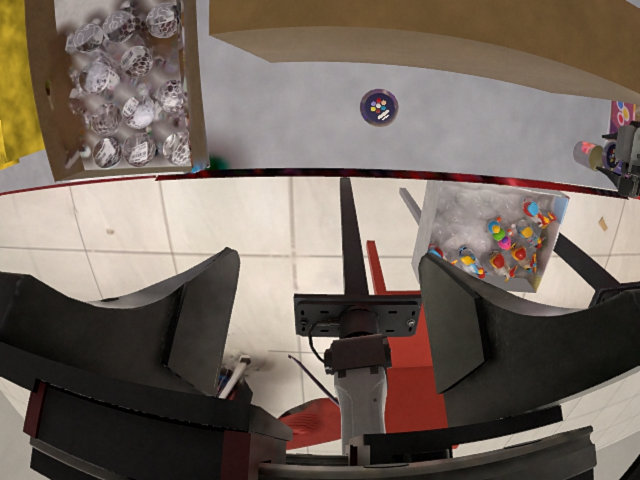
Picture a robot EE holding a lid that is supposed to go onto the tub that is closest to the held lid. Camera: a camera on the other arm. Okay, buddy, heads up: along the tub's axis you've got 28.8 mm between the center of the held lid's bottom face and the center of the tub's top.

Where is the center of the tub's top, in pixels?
(597, 158)
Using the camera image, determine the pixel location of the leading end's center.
(610, 155)
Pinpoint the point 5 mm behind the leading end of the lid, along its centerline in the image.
(613, 156)
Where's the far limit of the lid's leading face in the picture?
(618, 158)
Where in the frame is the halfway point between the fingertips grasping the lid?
(598, 152)
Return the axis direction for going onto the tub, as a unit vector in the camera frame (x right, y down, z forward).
[0.04, -0.43, 0.90]
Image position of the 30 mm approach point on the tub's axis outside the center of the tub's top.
(609, 163)
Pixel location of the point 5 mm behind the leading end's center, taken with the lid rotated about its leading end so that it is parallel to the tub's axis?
(612, 156)
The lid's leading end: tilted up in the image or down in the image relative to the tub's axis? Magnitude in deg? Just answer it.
5 deg down
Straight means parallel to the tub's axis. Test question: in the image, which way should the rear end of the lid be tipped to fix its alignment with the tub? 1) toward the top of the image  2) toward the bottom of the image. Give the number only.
2
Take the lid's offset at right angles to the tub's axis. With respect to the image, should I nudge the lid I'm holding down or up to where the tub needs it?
down
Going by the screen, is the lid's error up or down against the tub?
The error is up on the screen.
